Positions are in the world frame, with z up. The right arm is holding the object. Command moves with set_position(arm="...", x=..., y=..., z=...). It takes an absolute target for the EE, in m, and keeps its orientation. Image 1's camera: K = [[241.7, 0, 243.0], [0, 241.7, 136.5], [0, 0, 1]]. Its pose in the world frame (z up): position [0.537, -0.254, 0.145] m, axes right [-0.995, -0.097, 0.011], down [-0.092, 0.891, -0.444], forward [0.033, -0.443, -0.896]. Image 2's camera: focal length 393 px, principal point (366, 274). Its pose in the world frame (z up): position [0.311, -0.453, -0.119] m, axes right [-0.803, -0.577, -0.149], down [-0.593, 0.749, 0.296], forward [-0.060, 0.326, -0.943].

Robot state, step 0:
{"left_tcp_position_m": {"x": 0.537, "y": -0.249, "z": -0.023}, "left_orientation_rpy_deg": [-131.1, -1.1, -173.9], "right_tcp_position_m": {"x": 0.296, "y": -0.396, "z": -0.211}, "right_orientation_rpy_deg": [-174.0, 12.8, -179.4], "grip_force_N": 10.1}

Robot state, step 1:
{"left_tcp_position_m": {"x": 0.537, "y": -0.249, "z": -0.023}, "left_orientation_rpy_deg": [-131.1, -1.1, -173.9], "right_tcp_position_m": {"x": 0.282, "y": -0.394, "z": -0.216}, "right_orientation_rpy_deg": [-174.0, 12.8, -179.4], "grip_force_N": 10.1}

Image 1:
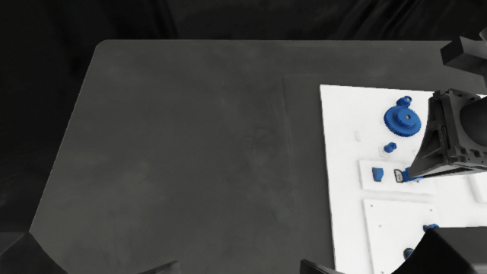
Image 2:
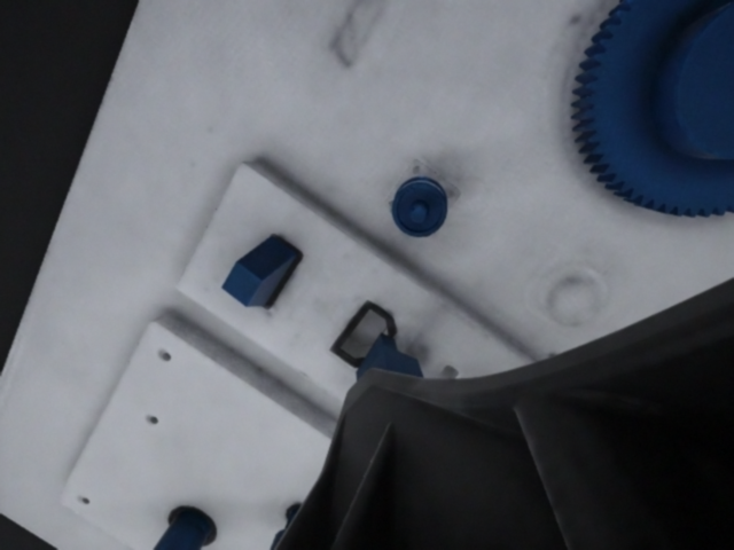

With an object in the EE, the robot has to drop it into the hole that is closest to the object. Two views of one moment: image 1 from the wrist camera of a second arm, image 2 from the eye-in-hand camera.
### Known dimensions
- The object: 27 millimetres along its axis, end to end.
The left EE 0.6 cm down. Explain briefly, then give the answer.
Now at {"x": 0.537, "y": -0.249, "z": -0.023}
Move by {"x": 0.000, "y": 0.000, "z": -0.006}
x: 0.537 + 0.000 = 0.537
y: -0.249 + 0.000 = -0.249
z: -0.023 - 0.006 = -0.029
Answer: set_position(arm="left", x=0.537, y=-0.249, z=-0.029)

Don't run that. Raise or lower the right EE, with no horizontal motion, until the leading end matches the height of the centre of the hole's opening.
set_position(arm="right", x=0.282, y=-0.394, z=-0.218)

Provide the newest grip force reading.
10.1 N
